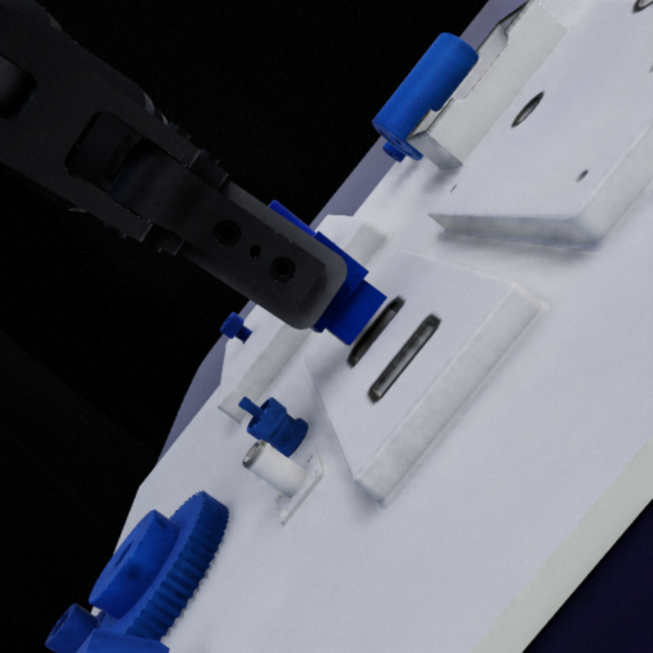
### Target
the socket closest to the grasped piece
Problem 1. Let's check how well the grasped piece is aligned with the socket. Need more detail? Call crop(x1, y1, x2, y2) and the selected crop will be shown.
crop(290, 290, 410, 410)
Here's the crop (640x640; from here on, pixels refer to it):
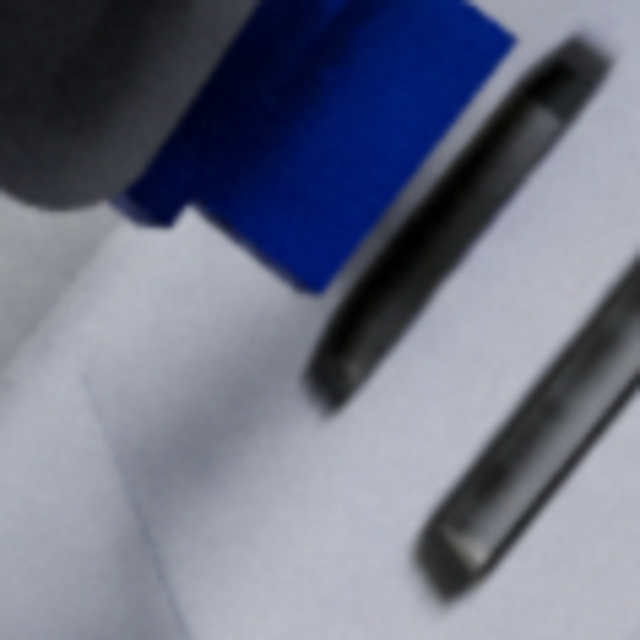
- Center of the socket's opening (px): (450, 217)
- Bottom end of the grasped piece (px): (405, 169)
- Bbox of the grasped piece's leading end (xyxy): [301, 40, 515, 297]
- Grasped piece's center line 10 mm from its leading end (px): (254, 49)
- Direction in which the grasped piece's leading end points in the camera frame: [0.78, 0.62, 0.11]
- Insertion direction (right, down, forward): [0.78, 0.60, 0.19]
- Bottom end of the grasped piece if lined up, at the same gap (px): (396, 175)
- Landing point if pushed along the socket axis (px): (459, 212)

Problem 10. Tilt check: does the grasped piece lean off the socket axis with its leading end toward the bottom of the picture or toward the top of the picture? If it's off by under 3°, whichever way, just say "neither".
neither

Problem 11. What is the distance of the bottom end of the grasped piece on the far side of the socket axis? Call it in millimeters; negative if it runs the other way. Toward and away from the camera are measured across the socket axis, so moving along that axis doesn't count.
-0.7

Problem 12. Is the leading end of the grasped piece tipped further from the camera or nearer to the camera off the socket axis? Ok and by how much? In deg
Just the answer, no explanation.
Nearer, 4°

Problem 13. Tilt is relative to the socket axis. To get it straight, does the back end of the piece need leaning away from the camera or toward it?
Toward the camera

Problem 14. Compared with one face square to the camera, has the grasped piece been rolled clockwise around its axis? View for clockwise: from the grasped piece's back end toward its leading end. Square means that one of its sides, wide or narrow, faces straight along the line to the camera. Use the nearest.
No

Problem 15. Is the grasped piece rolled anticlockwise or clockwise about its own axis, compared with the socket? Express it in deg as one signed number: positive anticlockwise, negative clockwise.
9
